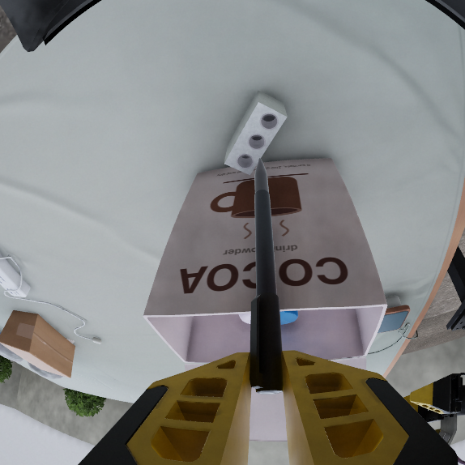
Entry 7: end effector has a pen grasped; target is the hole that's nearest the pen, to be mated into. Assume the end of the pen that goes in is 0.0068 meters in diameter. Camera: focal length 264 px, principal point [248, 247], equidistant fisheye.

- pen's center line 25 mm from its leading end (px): [260, 178]
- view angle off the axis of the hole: 24°

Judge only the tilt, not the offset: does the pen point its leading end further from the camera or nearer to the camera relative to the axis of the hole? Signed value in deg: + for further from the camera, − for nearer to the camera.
-4
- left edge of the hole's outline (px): [248, 142]
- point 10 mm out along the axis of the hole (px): [256, 147]
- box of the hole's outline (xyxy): [248, 135, 264, 148]
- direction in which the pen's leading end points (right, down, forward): [0.01, -0.77, 0.64]
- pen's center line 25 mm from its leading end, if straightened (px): [259, 176]
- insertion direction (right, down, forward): [0.03, -0.73, 0.68]
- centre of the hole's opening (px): [256, 142]

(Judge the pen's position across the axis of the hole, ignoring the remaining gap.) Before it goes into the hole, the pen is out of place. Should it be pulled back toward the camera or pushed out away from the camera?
Pulled back

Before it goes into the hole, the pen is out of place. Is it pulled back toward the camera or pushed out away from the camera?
Pushed out
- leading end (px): [259, 158]
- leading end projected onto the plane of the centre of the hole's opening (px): [259, 145]

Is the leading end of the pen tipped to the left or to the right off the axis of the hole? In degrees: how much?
1° left

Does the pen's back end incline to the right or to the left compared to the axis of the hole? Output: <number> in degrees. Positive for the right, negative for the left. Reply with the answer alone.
1
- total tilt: 4°
